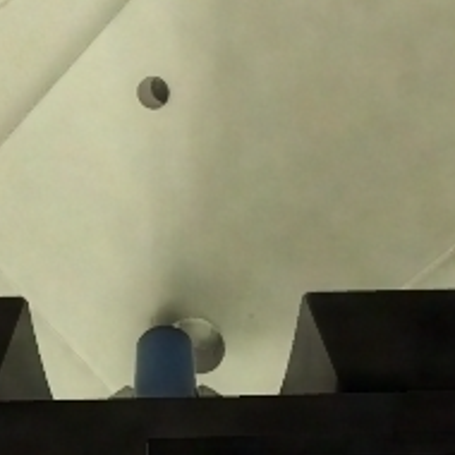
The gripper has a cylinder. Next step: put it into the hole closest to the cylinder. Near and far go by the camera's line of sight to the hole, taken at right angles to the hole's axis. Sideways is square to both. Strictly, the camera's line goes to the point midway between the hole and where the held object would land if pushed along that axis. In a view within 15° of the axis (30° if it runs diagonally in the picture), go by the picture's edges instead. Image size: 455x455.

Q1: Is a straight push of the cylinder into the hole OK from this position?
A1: No. Tilt the cylinder's rear end 17 degrees left, pivoting on its leading end. Move the cylinder 7.5 mm right and 3.1 mm towards the camera. Then push it straight in.
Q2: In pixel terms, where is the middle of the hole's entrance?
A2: [195, 346]
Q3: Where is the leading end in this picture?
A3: [164, 349]
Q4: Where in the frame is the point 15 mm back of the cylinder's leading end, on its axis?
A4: [165, 386]
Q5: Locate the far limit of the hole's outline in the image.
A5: [183, 370]
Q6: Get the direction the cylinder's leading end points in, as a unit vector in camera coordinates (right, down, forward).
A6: [-0.02, -0.27, 0.96]
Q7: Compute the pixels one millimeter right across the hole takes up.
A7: 3.6
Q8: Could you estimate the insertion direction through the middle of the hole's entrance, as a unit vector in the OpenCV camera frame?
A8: [0.24, -0.13, 0.96]
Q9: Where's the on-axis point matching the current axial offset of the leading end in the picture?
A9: [192, 352]
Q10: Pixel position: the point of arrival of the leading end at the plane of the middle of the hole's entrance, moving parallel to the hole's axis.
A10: [167, 342]
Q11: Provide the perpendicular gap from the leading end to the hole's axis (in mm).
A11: 8.1 mm
